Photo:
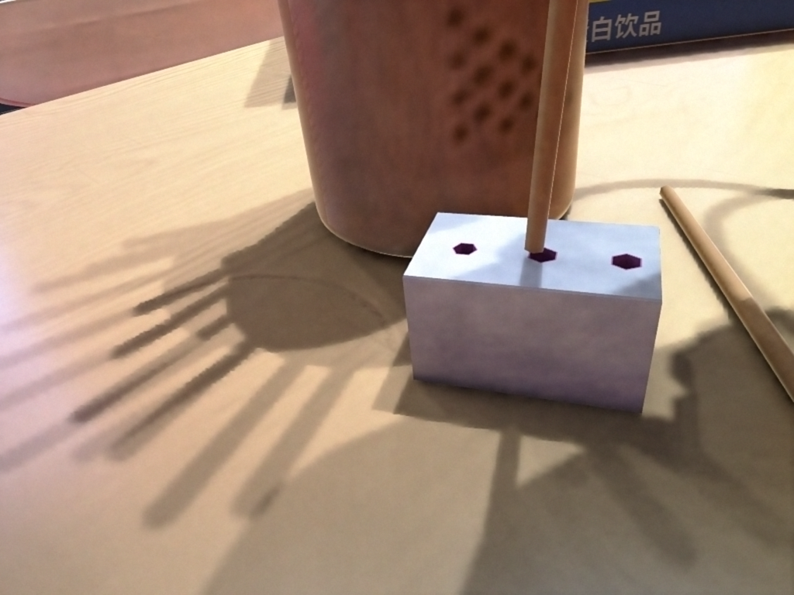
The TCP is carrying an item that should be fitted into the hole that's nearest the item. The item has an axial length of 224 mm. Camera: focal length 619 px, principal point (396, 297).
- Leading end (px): (534, 248)
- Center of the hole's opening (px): (542, 254)
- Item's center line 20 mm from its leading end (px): (544, 165)
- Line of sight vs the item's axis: 61°
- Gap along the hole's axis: 2.2 mm
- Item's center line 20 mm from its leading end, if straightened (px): (537, 166)
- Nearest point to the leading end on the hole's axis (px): (542, 246)
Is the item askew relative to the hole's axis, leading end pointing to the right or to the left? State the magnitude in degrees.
Left, 4°
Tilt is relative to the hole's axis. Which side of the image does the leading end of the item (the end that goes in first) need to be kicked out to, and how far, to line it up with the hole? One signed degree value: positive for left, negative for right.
-4°
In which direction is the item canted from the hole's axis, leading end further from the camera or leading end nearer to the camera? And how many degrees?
Nearer, 2°
